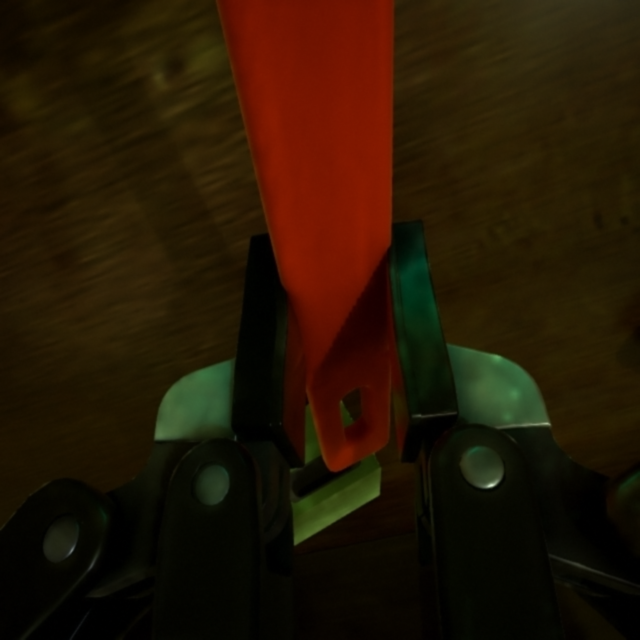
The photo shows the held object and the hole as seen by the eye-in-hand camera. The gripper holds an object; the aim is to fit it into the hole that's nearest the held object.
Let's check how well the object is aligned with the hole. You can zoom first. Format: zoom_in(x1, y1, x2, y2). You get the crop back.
zoom_in(270, 300, 490, 520)
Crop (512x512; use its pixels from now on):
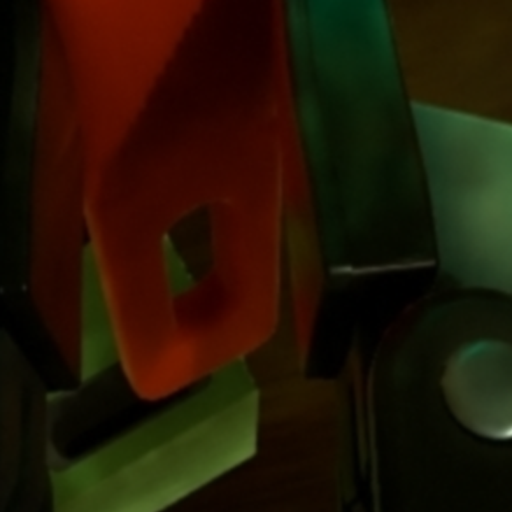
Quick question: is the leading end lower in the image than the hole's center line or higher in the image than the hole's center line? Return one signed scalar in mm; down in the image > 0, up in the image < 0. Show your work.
Leading end at (201, 355), hole at (119, 398)
Gap along the axis ≈ 18.8 mm
Pushed straight in, it lands at (205, 391)
Its miss has a component of 5.6 px up in the image
Scale that way ≈ 7.12 px/mm
Offset = 5.6 / 7.12 = 0.8 mm
=> -0.8
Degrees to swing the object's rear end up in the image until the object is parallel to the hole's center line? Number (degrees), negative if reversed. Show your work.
Leading end at (201, 355)
50 mm back along its center line: (175, 134)
If it were straight, that would be at (184, 200)
The difference has a component of 68.8 px up in the image
At about 10.11 px/mm, that's 68.8 / 10.11 = 6.8 mm
Its rear end leans asin(6.8 / 50) = 8° that way, so its leading end points down in the image
=> -8
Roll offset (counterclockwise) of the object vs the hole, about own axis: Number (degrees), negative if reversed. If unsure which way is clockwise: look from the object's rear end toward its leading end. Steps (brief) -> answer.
Across its leading end, its midline runs from (139, 388) to (263, 322)
Matched to the hole, that would run from (139, 389) to (262, 321)
So it's rolled about 1° clockwise
=> -1
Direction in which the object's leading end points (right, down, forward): [0.11, 0.63, 0.77]
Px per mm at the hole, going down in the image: 7.1
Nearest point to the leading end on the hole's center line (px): (105, 364)
